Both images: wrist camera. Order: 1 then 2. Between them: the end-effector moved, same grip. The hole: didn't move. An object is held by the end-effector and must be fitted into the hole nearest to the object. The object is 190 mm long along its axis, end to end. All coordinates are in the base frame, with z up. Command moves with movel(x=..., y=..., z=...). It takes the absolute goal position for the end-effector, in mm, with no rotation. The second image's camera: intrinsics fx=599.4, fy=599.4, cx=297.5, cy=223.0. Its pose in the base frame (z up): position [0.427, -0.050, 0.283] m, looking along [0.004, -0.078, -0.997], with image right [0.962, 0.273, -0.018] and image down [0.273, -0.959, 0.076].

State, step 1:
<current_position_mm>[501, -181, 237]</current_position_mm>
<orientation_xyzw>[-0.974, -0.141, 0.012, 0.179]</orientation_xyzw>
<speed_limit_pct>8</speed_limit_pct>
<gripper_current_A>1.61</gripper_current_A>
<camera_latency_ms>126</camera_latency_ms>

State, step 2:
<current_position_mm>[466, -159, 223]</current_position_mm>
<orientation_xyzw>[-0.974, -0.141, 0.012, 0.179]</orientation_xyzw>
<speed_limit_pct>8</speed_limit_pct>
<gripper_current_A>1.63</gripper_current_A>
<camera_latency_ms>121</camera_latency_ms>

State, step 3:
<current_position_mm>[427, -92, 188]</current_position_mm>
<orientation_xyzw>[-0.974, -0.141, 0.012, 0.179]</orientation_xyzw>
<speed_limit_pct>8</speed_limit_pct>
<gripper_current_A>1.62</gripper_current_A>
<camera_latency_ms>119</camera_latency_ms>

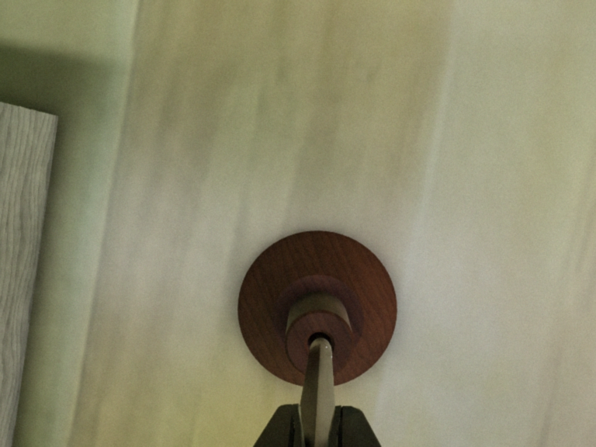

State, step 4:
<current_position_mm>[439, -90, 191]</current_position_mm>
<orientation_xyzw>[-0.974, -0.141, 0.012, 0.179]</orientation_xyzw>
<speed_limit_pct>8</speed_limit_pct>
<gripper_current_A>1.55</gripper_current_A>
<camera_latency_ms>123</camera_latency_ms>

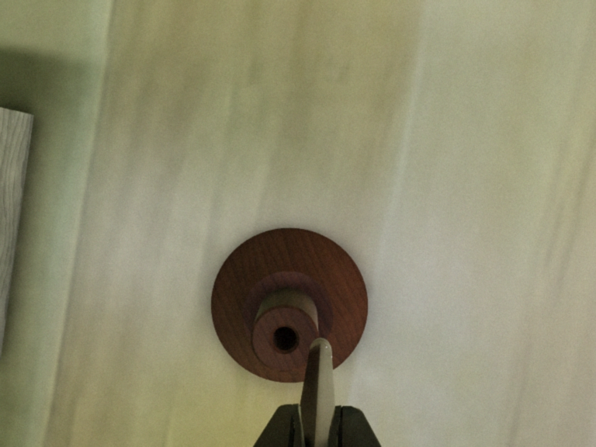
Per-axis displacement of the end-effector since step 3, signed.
[12, 2, 3]
